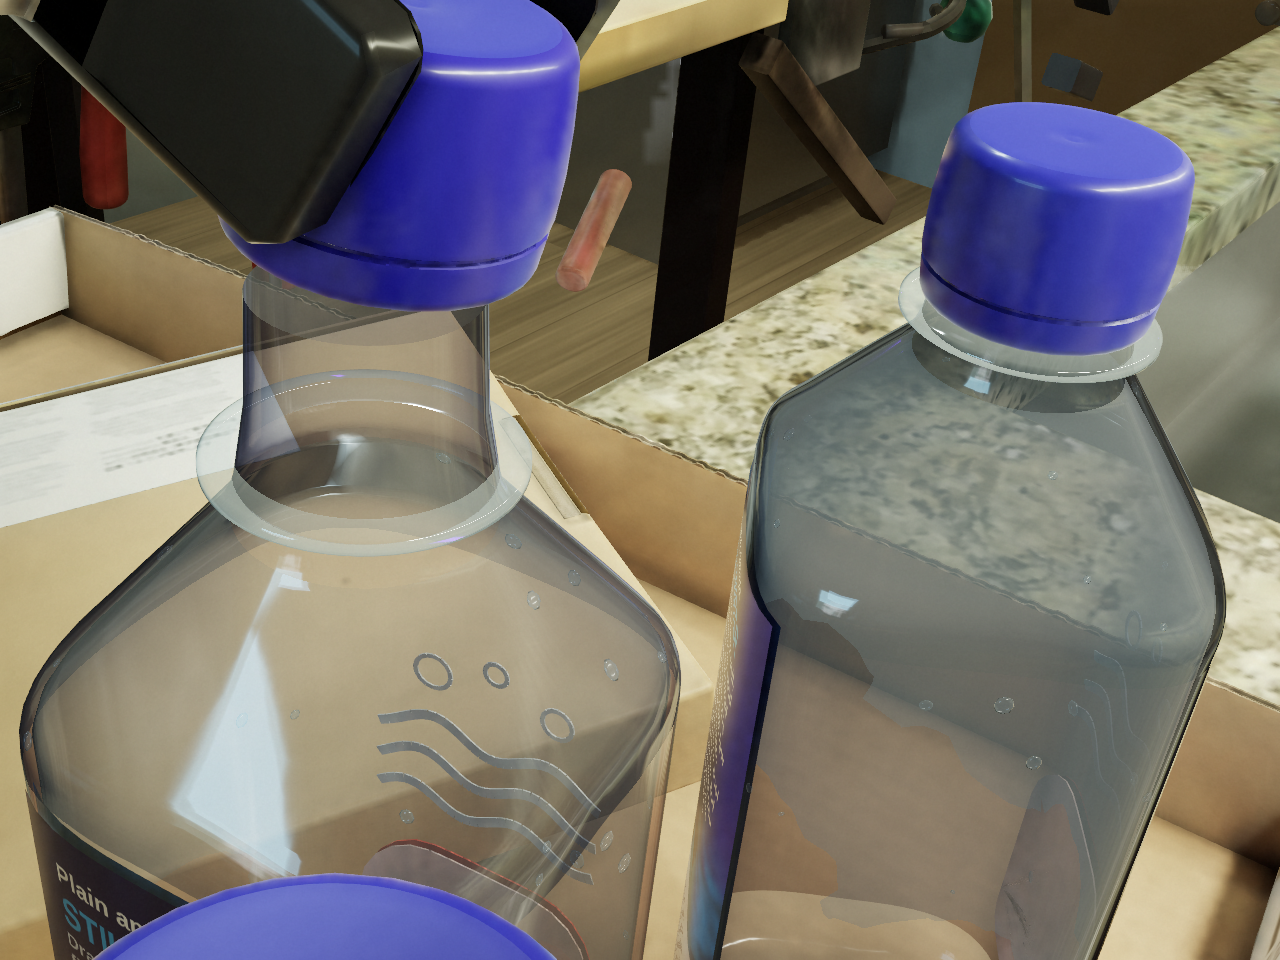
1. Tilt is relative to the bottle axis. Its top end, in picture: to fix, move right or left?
left
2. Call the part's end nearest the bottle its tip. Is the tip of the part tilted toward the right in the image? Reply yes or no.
no
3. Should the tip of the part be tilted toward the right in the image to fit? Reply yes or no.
yes
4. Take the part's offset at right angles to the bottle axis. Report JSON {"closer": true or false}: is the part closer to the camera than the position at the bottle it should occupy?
{"closer": true}
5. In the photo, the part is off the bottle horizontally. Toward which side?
The right side
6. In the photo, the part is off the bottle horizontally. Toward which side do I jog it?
The left side
